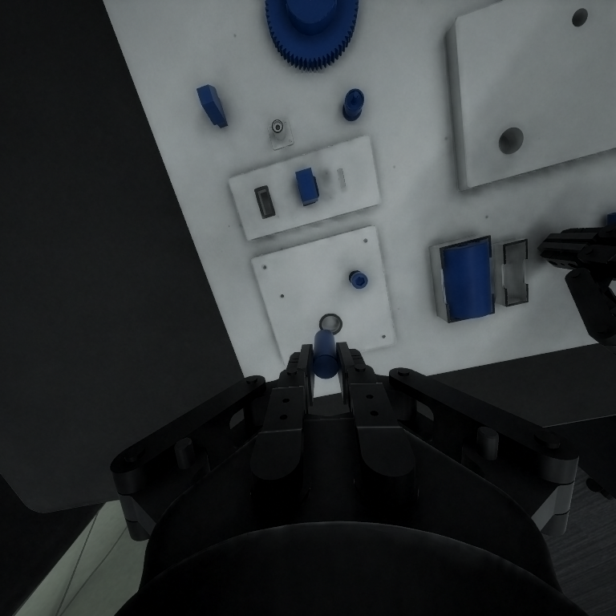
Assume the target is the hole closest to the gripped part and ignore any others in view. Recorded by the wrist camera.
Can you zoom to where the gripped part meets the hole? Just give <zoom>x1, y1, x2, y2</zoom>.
<zoom>290, 320, 390, 420</zoom>
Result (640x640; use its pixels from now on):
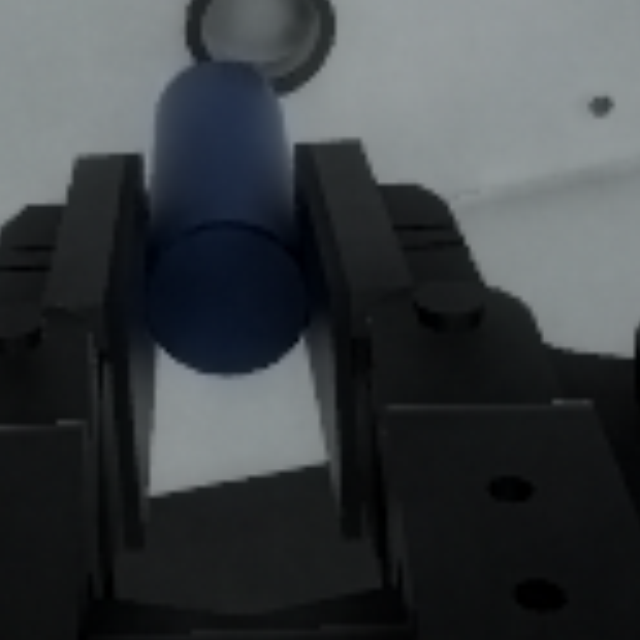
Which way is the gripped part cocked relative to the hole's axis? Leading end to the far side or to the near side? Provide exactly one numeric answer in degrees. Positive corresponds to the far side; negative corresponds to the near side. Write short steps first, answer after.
Leading end at (218, 120)
30 mm back along its center line: (222, 214)
If it were straight, that would be at (223, 232)
The difference has a component of 17.5 px to the near side
At about 8.42 px/mm, that's 17.5 / 8.42 = 2.1 mm
Its tail end leans asin(2.1 / 30) = 4° that way, so its leading end points to the far side
Answer: 4
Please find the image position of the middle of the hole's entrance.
(260, 29)
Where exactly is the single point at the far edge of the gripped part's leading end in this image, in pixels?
(224, 180)
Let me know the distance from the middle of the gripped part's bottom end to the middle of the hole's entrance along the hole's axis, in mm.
33.7 mm
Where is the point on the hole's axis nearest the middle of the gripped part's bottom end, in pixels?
(272, 122)
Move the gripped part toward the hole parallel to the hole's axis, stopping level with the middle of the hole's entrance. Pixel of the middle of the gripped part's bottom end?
(214, 27)
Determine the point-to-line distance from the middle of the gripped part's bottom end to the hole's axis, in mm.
6.7 mm
